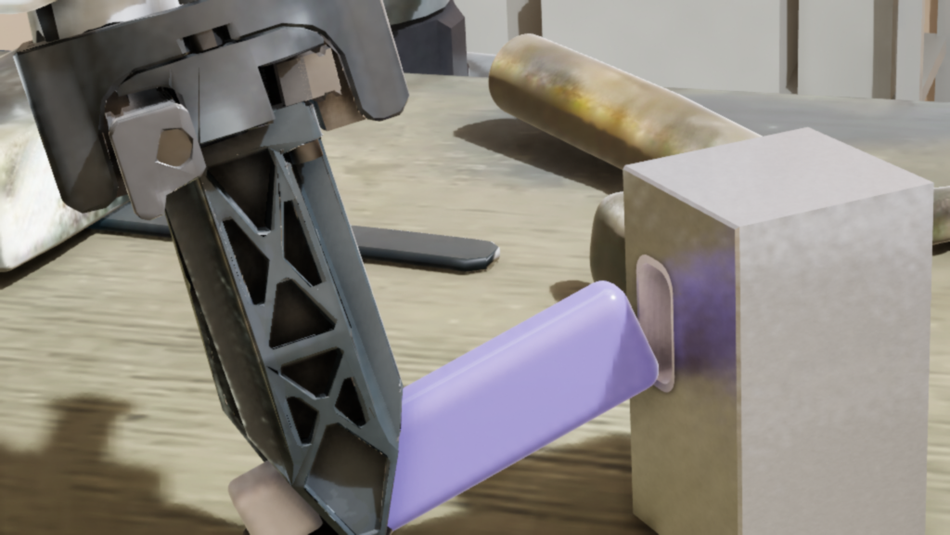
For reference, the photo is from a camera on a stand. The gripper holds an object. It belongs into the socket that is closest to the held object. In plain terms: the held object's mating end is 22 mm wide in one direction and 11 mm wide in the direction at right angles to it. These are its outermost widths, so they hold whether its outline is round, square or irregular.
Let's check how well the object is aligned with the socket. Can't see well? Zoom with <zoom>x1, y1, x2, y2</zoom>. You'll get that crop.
<zoom>320, 75, 780, 535</zoom>
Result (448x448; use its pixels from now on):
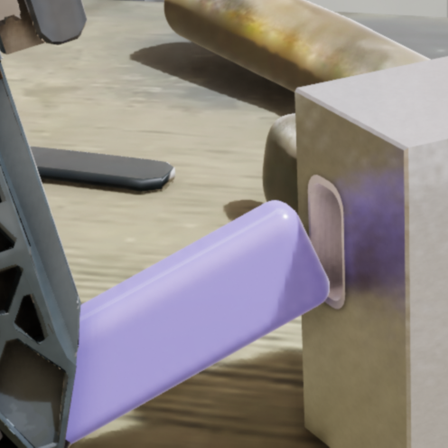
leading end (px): (310,244)
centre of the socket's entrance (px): (326,242)
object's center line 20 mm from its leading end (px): (219,294)
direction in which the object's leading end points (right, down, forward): [0.87, -0.48, 0.11]
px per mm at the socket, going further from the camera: 2.4
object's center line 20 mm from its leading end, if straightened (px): (217,266)
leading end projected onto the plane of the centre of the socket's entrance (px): (327,239)

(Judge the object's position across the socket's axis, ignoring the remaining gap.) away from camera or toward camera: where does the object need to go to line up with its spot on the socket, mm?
away from camera, 0.8 mm

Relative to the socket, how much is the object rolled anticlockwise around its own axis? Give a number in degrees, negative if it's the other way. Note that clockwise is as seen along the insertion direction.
7

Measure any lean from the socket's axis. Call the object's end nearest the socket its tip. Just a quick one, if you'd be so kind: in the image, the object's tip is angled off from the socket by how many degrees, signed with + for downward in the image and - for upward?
-15°

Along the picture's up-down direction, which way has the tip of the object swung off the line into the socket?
Upward

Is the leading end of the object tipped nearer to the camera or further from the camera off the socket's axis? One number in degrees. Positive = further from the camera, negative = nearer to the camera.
-17

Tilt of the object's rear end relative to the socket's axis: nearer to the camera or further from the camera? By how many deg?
17° further
